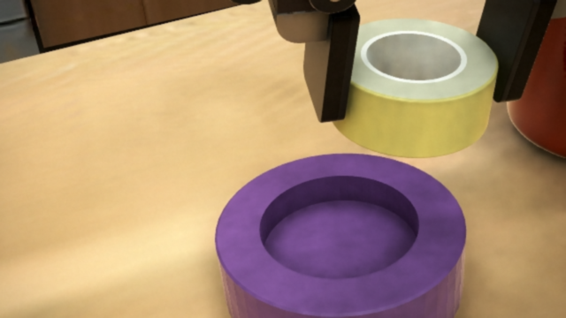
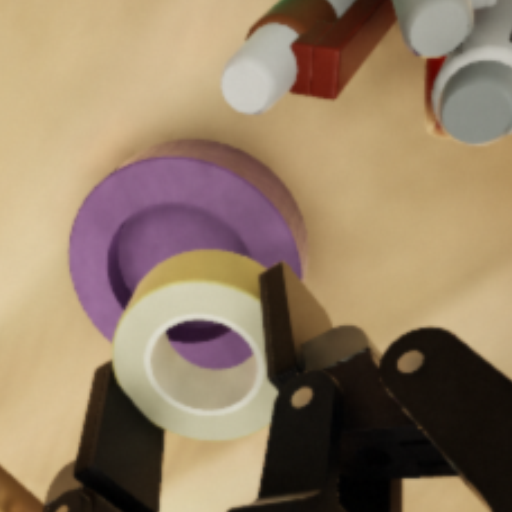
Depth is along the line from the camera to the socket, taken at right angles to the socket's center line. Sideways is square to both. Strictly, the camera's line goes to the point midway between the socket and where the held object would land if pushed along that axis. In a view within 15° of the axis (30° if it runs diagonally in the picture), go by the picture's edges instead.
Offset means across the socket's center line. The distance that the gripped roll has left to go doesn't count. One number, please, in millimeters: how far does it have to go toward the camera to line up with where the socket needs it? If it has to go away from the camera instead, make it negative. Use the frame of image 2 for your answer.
-14.7 mm
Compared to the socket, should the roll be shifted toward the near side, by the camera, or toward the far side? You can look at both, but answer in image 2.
Toward the far side, 14.7 mm.
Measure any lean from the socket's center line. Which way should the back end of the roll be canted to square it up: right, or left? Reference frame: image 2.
It should be canted left.
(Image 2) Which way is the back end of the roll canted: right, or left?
It's canted right.
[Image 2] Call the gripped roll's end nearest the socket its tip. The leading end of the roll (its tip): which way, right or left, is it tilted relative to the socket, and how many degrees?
Left, 5°
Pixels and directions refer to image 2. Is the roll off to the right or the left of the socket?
It's off to the right.
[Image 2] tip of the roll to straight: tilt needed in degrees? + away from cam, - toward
-2°
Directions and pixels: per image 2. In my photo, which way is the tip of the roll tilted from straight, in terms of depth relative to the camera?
Away from the camera
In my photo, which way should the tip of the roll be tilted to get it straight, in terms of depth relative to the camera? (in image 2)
Toward the camera
